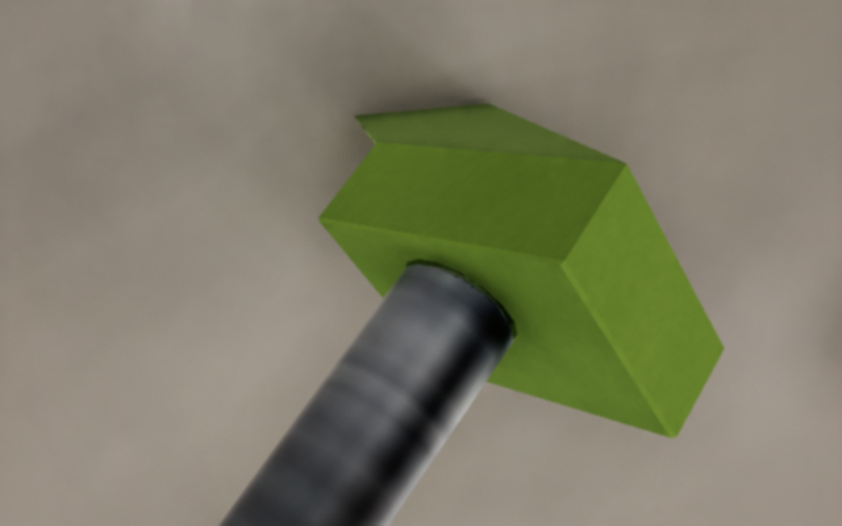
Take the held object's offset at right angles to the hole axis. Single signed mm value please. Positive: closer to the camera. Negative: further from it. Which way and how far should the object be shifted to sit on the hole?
-3.4
